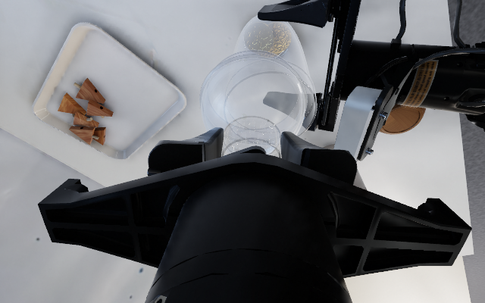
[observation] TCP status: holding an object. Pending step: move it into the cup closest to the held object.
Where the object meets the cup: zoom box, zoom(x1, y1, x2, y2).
zoom(140, 0, 400, 260)
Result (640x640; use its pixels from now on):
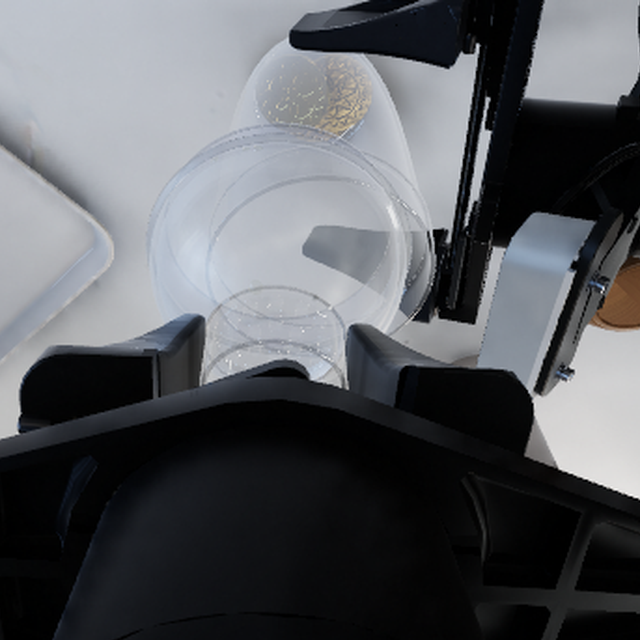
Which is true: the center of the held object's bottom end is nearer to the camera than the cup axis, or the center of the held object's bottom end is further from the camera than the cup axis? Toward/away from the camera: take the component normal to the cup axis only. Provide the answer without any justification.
Nearer
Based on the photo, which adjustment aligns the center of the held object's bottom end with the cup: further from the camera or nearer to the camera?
Further
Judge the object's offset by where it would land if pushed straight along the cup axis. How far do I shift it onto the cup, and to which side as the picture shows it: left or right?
14.3 mm to the right
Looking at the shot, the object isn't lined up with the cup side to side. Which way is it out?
Left
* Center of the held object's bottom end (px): (278,233)
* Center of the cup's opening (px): (318,279)
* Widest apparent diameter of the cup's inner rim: 222 px
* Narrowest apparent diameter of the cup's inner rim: 173 px
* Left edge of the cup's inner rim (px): (209,280)
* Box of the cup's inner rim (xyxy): [209, 180, 431, 354]
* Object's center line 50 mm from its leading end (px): (275,331)
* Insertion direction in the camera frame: [0.05, -0.74, 0.67]
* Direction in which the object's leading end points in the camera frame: [0.05, -0.72, 0.69]
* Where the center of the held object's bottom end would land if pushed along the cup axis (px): (278,229)
